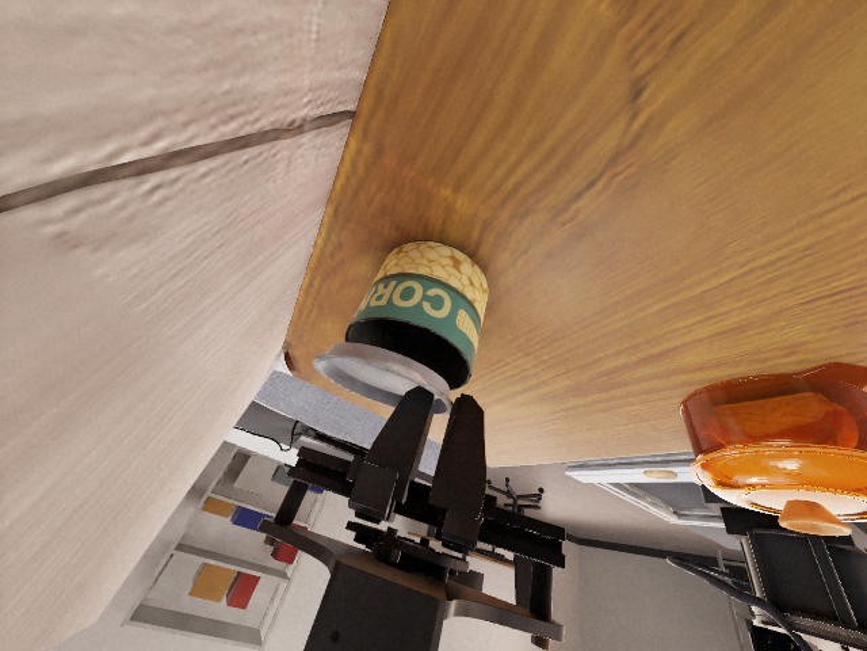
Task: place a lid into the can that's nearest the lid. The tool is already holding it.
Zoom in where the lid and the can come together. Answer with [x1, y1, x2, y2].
[250, 230, 530, 510]
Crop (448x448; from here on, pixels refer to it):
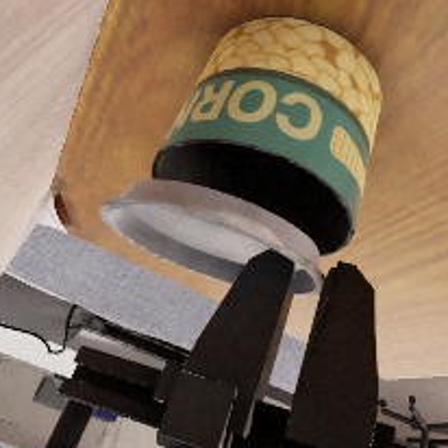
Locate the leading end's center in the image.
(222, 228)
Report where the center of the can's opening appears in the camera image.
(250, 208)
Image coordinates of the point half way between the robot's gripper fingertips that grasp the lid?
(313, 267)
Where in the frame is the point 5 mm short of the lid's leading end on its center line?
(216, 244)
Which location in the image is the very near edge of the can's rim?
(273, 154)
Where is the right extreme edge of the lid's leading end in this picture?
(316, 262)
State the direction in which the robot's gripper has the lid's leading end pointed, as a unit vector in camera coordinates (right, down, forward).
[0.28, -0.84, 0.46]
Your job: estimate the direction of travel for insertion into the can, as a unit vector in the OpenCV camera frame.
[0.26, -0.77, 0.59]
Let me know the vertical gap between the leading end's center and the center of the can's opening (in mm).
10 mm
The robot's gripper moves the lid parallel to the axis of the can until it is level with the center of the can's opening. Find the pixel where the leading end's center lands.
(234, 200)
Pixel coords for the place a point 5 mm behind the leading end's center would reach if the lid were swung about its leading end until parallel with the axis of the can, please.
(216, 243)
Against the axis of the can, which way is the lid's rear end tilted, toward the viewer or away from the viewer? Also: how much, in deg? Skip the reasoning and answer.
away, 8.8°
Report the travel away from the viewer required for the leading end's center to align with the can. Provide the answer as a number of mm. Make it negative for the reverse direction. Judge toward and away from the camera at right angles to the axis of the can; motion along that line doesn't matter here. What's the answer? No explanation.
+1
